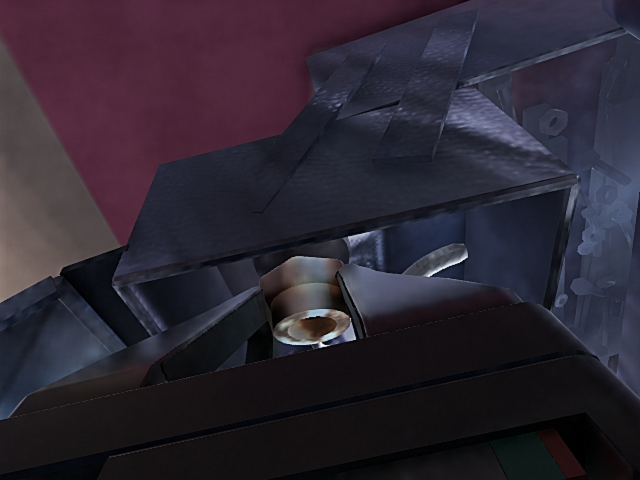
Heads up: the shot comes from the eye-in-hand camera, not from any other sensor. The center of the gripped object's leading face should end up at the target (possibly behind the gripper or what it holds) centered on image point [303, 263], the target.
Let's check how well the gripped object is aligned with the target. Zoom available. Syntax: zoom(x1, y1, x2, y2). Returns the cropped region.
zoom(220, 190, 390, 360)
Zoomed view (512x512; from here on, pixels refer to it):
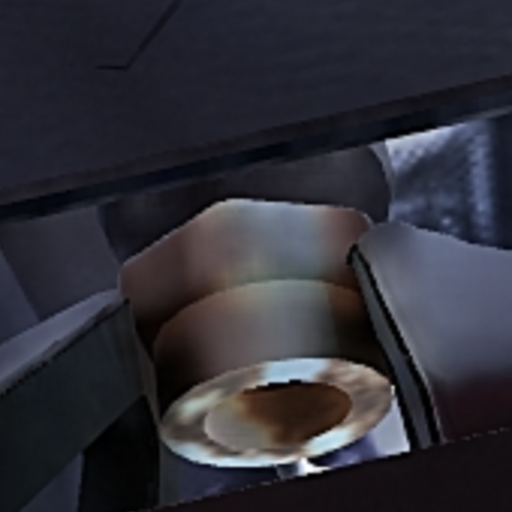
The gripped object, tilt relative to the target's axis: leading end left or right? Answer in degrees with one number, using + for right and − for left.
-2
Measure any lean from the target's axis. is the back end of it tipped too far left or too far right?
right
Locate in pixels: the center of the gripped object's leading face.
(254, 270)
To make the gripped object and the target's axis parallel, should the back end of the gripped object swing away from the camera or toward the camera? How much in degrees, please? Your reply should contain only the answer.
toward, 15°
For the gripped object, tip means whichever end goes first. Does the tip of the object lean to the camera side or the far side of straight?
It leans to the camera side, by 15°.
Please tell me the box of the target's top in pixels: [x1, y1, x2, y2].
[106, 105, 391, 322]
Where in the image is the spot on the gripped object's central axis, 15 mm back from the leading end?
(276, 406)
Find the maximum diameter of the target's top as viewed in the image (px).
286 px
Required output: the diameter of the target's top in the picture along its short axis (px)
215 px
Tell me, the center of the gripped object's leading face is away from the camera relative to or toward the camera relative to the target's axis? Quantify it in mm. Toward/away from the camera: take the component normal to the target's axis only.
0 mm
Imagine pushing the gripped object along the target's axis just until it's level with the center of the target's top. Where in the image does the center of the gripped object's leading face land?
(249, 223)
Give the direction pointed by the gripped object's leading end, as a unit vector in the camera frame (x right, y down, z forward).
[-0.16, -0.79, 0.59]
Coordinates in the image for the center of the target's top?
(250, 220)
